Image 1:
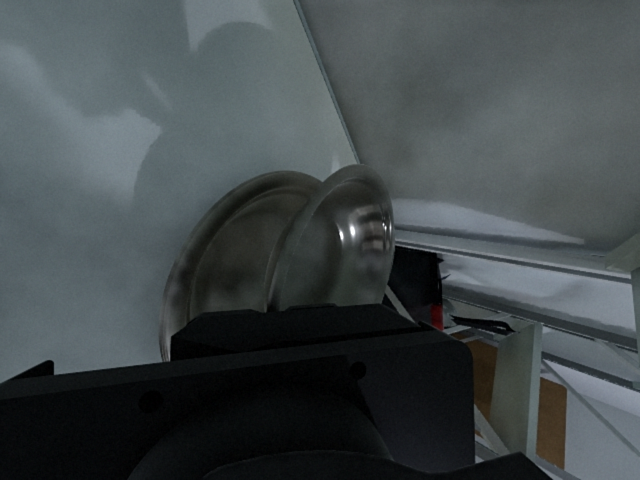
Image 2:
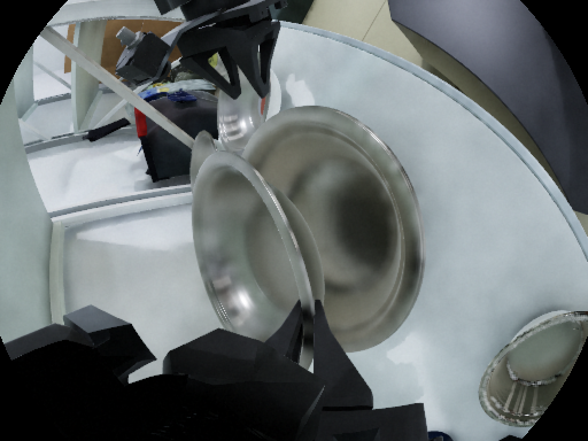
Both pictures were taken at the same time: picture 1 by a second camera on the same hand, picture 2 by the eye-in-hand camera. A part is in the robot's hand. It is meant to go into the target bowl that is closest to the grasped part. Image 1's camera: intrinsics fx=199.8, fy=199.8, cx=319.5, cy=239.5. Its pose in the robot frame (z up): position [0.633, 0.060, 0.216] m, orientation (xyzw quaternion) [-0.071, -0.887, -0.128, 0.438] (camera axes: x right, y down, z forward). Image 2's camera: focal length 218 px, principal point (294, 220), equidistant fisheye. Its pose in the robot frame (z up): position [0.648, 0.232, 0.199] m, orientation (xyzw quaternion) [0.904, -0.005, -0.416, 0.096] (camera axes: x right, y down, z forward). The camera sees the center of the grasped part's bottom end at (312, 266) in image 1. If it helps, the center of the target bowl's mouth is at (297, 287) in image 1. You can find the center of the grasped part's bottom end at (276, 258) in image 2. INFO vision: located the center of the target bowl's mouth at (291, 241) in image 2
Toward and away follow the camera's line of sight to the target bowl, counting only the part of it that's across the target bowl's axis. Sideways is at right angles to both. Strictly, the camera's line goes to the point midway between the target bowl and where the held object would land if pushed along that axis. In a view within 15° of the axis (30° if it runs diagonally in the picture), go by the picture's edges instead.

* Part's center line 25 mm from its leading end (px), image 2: (256, 265)
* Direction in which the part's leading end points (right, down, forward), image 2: [0.75, -0.17, 0.64]
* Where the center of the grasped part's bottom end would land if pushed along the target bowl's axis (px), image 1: (308, 264)
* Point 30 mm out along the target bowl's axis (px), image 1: (317, 296)
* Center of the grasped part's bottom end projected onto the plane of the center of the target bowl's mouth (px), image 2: (281, 257)
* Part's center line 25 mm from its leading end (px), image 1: (329, 271)
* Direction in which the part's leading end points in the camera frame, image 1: [-0.79, -0.17, 0.59]
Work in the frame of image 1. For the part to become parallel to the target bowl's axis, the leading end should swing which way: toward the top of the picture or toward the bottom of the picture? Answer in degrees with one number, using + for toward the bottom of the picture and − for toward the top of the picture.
1
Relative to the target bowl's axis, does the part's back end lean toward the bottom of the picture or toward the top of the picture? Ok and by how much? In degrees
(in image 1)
1 degree down
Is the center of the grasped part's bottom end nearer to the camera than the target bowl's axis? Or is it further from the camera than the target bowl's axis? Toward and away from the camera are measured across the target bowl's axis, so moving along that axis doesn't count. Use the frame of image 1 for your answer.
Further
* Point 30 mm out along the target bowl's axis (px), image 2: (266, 249)
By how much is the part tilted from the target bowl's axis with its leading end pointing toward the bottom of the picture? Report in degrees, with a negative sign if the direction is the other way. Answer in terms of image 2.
0
